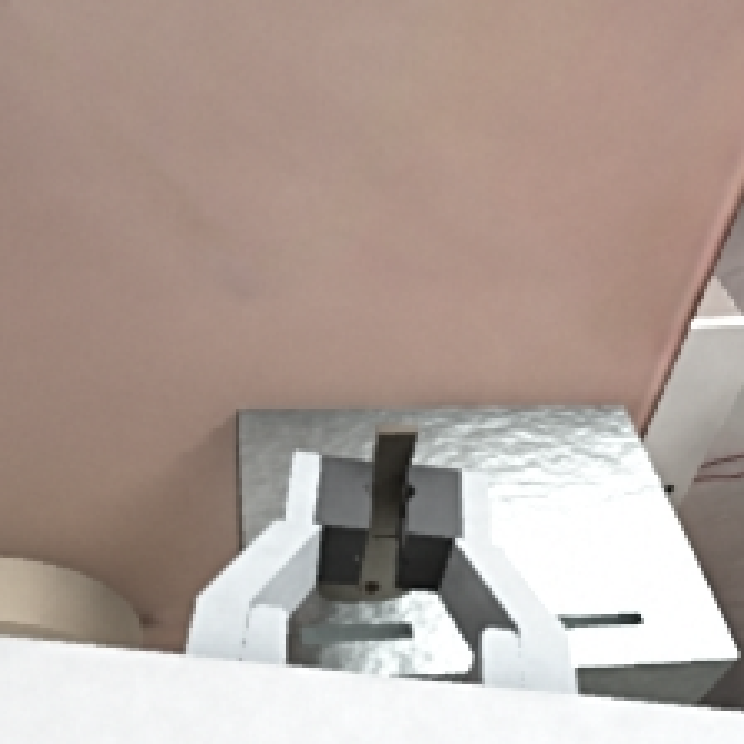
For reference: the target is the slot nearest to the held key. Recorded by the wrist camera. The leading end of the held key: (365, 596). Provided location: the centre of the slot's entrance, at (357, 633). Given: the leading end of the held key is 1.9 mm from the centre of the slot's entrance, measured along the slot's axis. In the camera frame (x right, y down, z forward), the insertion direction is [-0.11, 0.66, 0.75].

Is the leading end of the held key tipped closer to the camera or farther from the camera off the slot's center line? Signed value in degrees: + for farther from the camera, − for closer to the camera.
1
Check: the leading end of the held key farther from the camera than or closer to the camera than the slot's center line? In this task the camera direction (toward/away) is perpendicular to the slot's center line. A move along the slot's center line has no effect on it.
farther
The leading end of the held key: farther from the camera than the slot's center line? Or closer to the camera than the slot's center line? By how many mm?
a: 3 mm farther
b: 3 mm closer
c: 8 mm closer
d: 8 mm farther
d
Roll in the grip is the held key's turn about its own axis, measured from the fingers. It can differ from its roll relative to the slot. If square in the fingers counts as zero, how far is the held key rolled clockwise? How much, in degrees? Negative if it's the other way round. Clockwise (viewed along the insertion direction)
-11
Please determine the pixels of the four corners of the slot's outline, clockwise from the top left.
(300, 627), (411, 621), (415, 639), (302, 644)
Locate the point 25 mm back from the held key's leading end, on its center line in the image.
(378, 529)
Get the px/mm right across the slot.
4.7
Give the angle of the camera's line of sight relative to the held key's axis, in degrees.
32
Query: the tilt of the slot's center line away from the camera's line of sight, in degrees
31
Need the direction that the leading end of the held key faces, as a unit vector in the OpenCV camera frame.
[-0.09, 0.65, 0.75]
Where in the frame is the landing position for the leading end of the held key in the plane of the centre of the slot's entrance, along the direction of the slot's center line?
(364, 601)
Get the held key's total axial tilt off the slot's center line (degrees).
1
